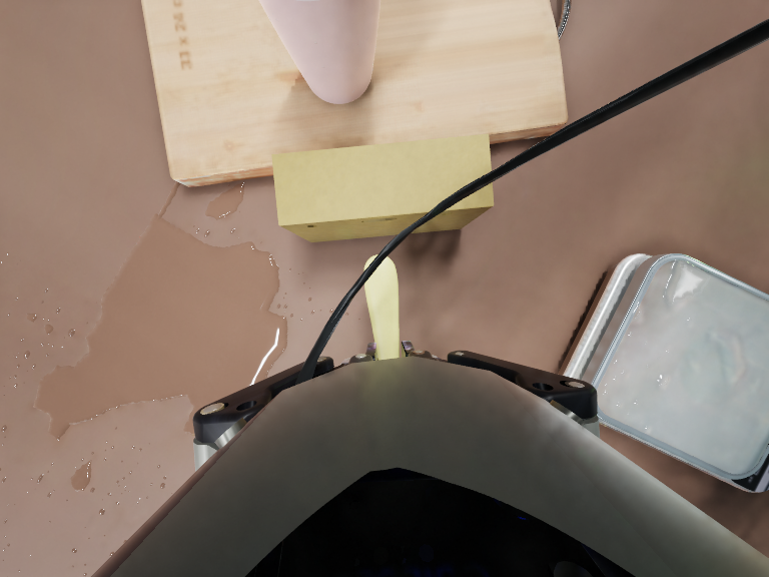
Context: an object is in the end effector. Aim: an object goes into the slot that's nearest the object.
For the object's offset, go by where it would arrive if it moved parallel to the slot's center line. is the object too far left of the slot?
yes
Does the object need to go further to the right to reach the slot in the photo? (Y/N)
Y
